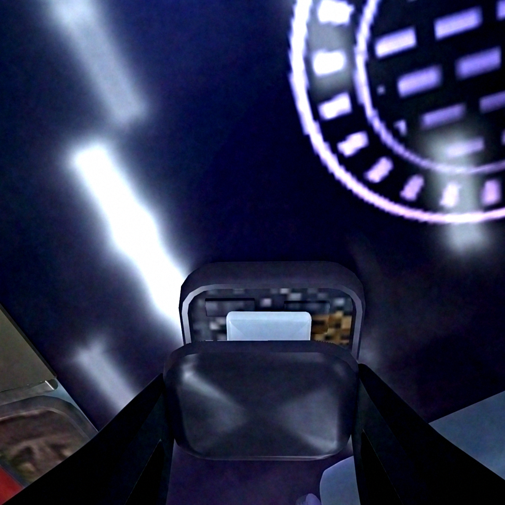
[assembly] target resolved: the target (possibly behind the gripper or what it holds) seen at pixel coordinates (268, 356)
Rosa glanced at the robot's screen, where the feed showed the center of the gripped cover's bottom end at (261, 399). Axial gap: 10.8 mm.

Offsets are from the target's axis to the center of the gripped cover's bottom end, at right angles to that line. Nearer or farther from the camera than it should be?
farther

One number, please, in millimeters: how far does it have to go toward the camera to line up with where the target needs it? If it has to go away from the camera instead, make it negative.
+3 mm

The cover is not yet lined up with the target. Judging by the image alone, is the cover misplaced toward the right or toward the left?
Toward the left

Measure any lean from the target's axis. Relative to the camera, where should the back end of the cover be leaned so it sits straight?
Away from the camera

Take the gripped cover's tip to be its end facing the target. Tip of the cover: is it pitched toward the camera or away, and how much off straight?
Away, 3.0°

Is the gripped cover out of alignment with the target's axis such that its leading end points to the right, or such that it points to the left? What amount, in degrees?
0.1° right
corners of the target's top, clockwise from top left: (225, 318), (312, 319), (307, 390), (228, 390)
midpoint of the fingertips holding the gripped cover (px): (261, 388)
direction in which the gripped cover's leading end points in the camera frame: [0.02, -0.50, 0.87]
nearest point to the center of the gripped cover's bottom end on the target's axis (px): (268, 391)
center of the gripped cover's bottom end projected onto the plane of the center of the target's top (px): (261, 364)
